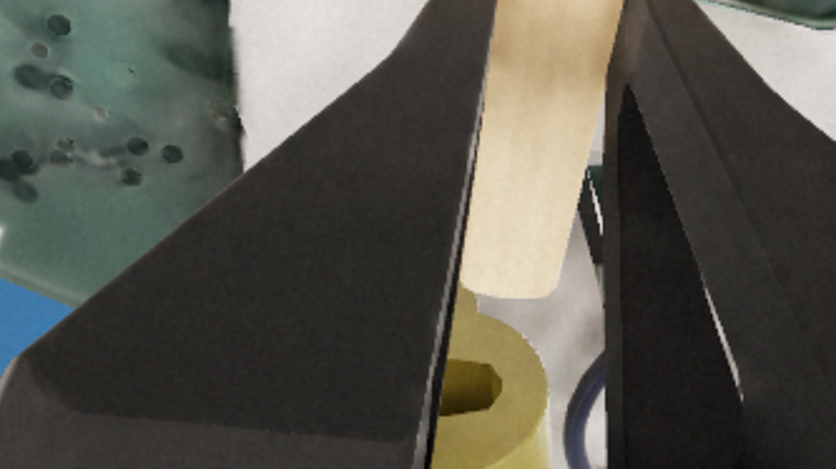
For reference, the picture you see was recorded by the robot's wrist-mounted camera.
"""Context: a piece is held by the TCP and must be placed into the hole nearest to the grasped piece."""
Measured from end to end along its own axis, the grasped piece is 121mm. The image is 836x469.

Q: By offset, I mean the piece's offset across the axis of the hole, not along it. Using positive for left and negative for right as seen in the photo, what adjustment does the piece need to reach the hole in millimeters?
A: +12 mm

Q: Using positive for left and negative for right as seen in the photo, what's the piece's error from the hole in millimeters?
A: -12 mm

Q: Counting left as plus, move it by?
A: 12 mm

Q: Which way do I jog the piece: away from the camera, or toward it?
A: away

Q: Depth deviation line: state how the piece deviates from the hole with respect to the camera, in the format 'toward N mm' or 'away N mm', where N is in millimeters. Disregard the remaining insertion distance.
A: toward 3 mm

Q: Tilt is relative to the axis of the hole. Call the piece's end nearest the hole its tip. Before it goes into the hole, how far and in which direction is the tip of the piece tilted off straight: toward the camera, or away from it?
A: 12.8° away from the camera

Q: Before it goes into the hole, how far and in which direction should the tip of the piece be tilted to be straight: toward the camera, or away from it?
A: 12.8° toward the camera

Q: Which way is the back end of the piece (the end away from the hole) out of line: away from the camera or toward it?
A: Toward it

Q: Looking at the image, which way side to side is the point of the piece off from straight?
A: Left

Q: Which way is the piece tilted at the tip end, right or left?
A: Left
